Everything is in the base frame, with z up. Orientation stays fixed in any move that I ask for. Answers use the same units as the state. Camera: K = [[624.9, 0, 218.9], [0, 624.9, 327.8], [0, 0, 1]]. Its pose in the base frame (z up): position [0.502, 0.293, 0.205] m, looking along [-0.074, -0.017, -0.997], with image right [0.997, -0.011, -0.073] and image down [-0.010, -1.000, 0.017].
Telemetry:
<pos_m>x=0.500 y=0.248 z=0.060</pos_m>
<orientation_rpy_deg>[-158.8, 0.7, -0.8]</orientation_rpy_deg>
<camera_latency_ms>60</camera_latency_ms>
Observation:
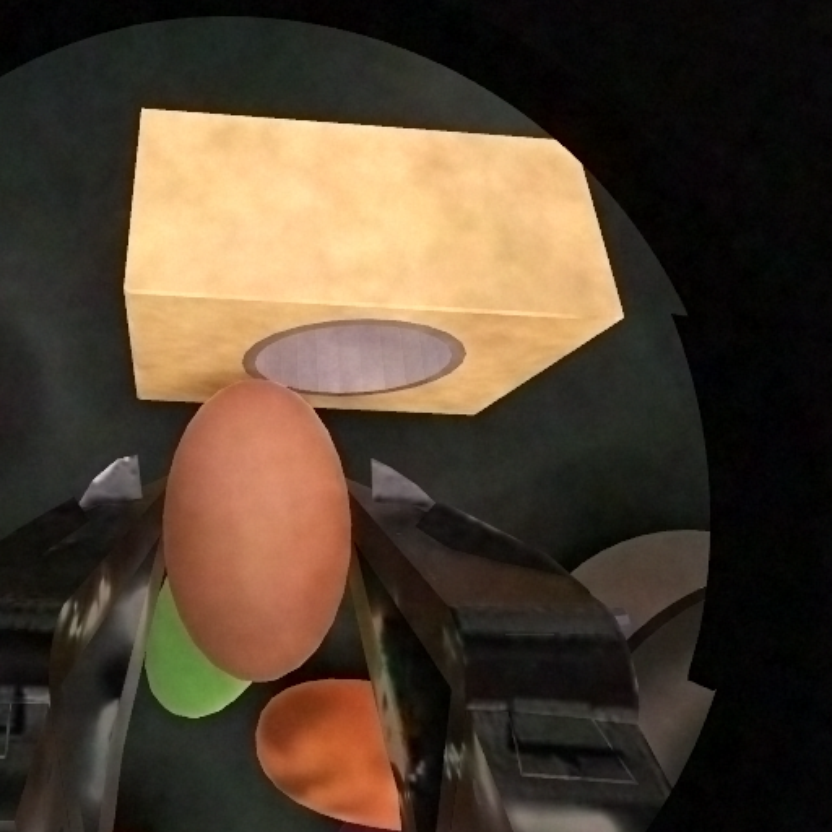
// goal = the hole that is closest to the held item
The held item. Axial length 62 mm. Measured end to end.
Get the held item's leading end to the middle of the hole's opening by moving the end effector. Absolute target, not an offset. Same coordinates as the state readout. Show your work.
Now at x=0.500 y=0.248 z=0.060
Move by x=0.022 y=0.004 z=-0.001
x: 0.500 + 0.022 = 0.522
y: 0.248 + 0.004 = 0.252
z: 0.060 - 0.001 = 0.059
=> x=0.522 y=0.252 z=0.059
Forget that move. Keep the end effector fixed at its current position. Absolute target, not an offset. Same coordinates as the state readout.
x=0.500 y=0.248 z=0.060
